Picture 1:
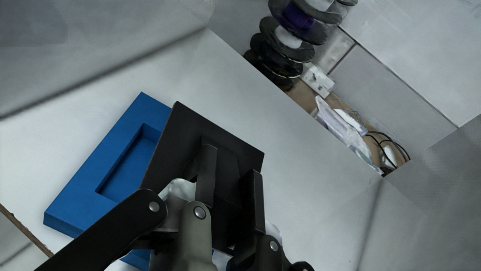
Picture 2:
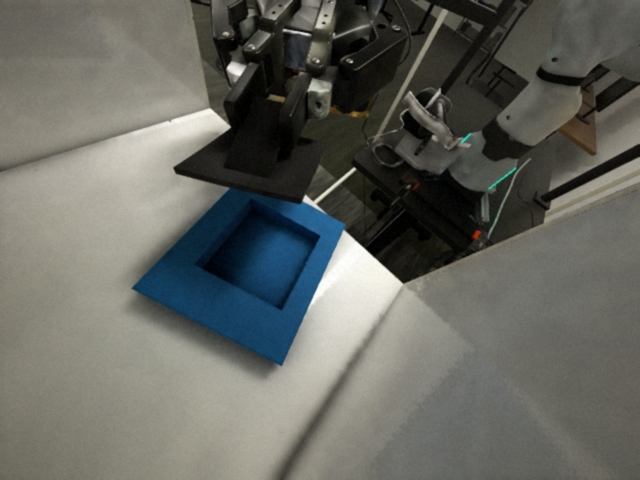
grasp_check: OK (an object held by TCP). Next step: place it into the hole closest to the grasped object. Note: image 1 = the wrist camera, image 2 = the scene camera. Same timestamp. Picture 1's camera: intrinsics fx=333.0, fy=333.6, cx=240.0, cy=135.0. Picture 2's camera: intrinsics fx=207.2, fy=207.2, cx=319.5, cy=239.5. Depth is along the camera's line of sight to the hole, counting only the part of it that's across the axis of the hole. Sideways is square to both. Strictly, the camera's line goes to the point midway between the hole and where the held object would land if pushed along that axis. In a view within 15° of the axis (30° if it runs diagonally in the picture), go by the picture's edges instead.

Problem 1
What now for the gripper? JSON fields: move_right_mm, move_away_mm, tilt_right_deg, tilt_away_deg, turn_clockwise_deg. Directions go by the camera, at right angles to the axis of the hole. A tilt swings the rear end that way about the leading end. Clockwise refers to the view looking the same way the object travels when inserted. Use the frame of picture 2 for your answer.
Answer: {"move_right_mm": 5.1, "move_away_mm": -33.5, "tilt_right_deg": 7, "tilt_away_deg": -14, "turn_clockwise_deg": 9}
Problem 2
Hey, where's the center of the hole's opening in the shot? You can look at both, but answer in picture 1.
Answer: (164, 175)
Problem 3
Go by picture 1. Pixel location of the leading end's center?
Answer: (204, 179)
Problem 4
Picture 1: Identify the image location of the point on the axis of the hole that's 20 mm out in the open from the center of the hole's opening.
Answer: (172, 161)
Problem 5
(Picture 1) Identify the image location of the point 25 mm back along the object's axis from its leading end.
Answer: (230, 167)
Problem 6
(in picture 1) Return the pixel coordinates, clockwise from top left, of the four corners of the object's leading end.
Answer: (173, 103), (260, 155), (238, 260), (126, 214)
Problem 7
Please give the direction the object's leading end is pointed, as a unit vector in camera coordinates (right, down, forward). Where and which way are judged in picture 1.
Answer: [-0.59, 0.34, 0.74]
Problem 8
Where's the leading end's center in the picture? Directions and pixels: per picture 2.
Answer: (263, 160)
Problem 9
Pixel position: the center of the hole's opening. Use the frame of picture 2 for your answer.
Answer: (264, 248)
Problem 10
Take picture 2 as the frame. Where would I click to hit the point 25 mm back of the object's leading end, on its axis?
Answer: (260, 114)
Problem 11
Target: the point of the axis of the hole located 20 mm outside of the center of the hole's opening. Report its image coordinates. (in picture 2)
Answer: (266, 236)
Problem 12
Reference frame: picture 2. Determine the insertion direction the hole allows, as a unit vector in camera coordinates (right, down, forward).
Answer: [-0.27, 0.45, 0.85]
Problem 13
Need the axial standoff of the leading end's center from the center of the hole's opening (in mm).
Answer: 55.7 mm
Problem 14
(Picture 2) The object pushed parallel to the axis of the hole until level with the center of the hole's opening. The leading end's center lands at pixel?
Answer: (261, 211)
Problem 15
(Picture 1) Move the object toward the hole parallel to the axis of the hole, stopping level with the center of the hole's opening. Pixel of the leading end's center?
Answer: (173, 219)
